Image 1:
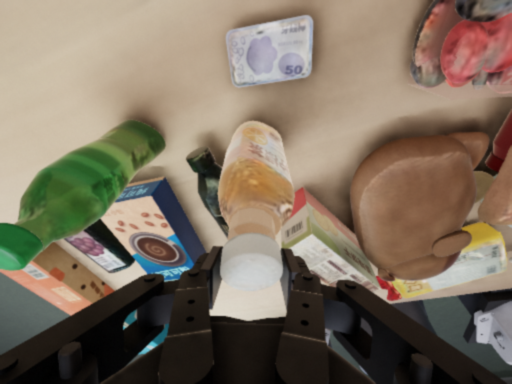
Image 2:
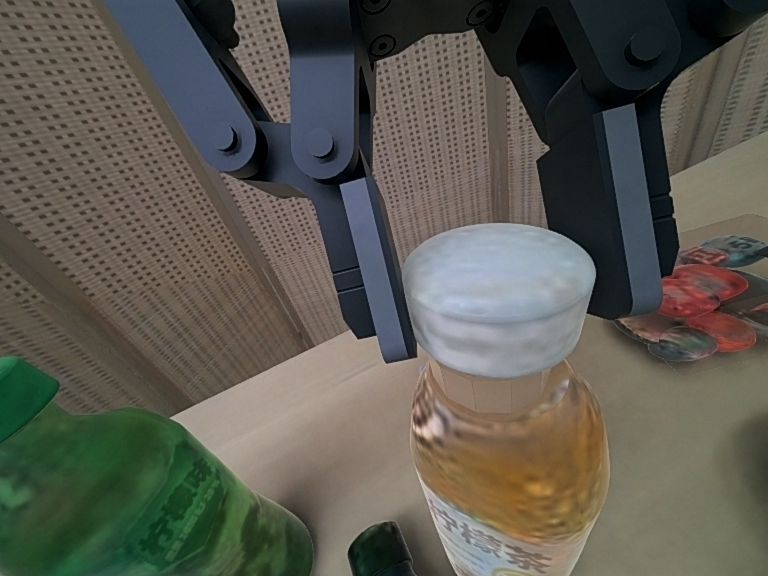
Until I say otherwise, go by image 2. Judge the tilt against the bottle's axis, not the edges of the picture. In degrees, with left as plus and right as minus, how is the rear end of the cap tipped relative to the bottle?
-5°

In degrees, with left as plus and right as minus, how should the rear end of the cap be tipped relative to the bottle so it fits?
+5°

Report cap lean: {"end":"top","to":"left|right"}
{"end":"top","to":"right"}

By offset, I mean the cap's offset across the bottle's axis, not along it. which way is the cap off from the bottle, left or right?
right

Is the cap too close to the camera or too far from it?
Too close

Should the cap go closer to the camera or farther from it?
Farther
